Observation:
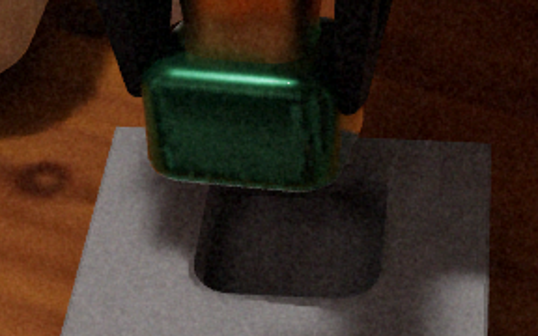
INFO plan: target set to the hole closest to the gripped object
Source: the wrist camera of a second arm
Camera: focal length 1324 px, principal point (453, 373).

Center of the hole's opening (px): (293, 226)
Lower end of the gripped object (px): (259, 149)
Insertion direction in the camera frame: [-0.03, 0.60, 0.80]
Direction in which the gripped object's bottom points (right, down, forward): [-0.04, 0.82, 0.57]
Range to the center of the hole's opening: 30.4 cm
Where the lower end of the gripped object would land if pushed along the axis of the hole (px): (268, 225)
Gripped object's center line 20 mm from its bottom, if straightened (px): (251, 76)

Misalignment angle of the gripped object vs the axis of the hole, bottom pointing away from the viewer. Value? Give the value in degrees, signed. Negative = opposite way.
-18

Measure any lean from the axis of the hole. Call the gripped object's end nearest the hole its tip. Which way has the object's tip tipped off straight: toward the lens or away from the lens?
Toward the lens, by 18°.

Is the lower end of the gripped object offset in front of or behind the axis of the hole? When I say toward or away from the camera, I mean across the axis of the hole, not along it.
Behind

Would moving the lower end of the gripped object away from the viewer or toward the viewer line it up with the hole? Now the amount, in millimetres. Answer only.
1 mm toward

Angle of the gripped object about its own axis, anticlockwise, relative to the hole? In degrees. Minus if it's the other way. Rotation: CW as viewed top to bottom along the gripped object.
-6

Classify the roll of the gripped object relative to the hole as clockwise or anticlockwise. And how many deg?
6 degrees clockwise

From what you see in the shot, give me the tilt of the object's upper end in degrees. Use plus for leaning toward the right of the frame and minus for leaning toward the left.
3°
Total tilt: 19 degrees
